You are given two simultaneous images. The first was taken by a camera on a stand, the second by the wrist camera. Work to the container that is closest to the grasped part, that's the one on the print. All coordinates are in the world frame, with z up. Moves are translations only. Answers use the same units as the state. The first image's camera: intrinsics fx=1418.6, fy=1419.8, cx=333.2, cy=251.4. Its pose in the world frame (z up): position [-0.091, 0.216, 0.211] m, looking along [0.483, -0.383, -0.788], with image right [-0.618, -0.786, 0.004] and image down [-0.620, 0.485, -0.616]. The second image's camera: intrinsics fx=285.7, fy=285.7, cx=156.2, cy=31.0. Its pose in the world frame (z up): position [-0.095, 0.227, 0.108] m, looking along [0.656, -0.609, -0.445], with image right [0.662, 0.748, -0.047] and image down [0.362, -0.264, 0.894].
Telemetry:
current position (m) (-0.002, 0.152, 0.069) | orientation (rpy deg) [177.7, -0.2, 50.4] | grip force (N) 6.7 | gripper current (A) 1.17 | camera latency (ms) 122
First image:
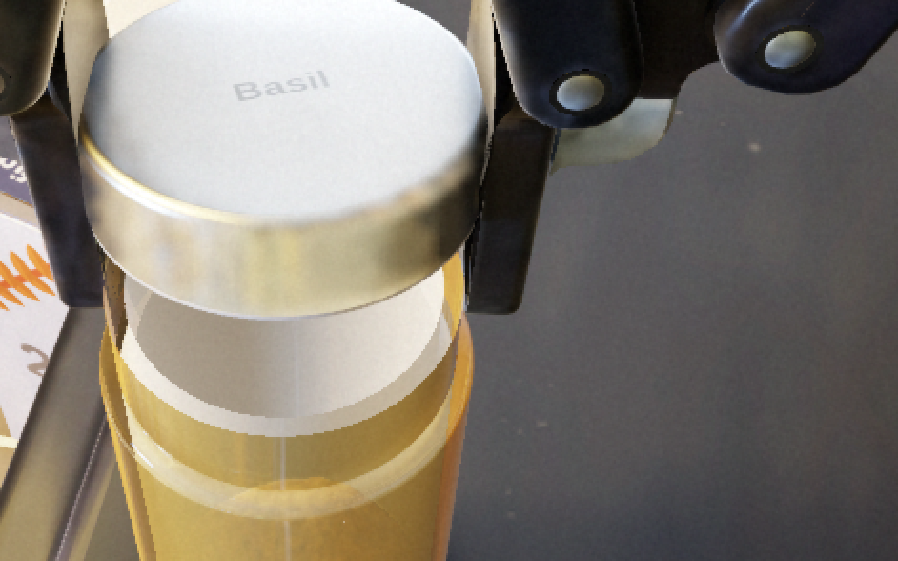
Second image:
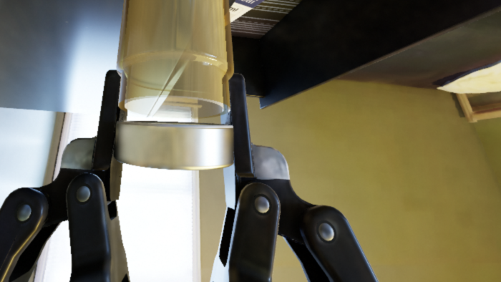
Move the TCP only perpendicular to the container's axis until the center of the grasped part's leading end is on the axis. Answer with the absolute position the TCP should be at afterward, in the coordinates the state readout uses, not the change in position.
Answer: (-0.011, 0.159, 0.069)

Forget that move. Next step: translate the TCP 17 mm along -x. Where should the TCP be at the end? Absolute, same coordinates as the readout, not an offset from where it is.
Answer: (-0.019, 0.152, 0.069)
